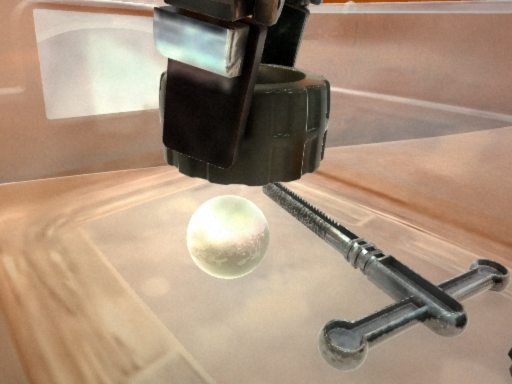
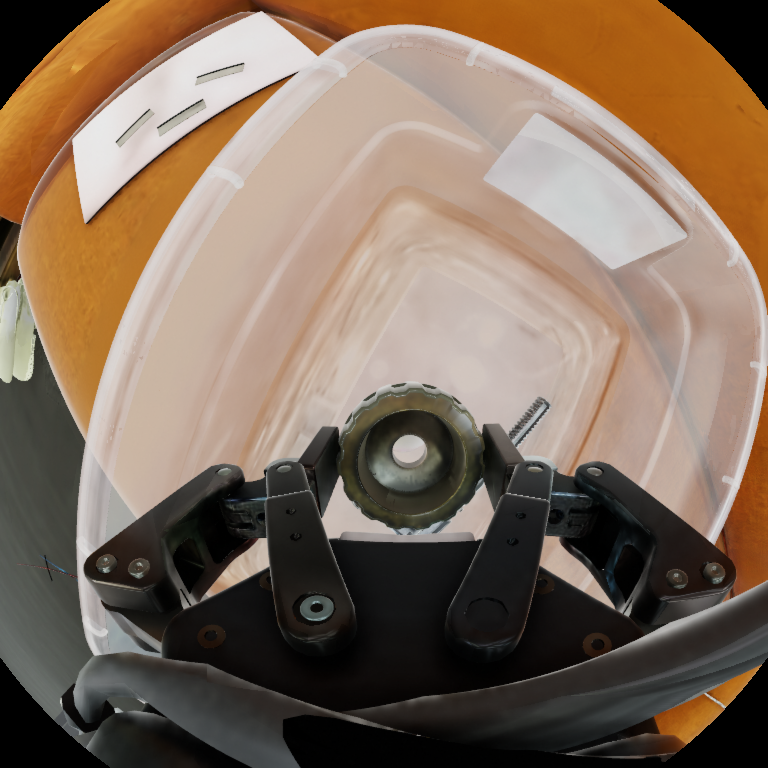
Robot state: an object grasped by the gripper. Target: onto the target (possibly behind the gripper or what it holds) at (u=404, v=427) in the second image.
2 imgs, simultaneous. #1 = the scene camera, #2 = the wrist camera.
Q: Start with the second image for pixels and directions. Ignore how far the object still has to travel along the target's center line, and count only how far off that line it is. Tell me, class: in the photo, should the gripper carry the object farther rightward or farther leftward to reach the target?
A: It should carry it farther leftward.

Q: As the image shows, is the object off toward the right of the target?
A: Yes

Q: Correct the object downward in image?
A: No
